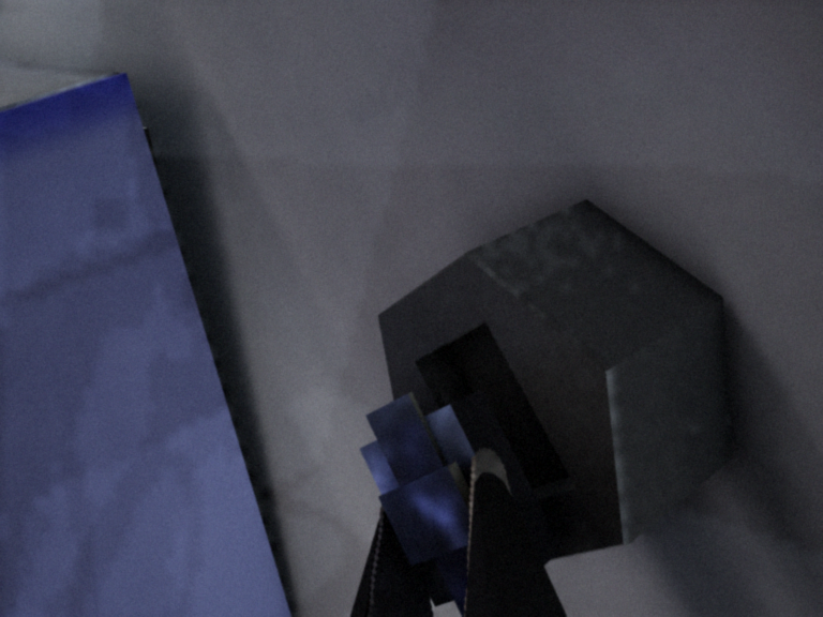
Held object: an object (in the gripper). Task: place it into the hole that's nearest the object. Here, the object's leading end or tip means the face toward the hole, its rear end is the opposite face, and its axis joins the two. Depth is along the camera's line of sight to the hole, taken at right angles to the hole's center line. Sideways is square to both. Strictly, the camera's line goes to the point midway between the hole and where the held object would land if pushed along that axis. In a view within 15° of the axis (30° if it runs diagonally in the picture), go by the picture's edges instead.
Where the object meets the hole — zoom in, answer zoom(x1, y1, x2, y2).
zoom(190, 90, 700, 600)
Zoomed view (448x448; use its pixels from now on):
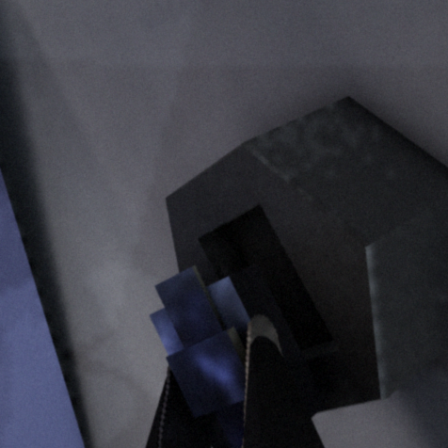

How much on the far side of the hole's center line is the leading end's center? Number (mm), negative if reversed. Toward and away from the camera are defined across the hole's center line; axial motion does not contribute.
7.1

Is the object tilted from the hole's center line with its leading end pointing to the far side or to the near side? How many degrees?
far side, 18°

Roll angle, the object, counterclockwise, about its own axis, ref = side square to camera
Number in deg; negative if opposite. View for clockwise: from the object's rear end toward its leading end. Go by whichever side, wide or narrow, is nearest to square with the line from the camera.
-9

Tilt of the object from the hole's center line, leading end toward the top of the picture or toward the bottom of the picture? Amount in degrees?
down, 1°

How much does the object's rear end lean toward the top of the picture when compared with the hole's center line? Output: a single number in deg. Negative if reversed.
1
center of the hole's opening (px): (264, 290)
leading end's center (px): (249, 349)
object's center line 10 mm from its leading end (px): (218, 370)
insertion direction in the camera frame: [0.73, -0.34, 0.60]
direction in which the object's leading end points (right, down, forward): [0.56, -0.18, 0.81]
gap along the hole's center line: 4.2 mm
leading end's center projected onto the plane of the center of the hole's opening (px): (265, 339)
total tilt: 18°
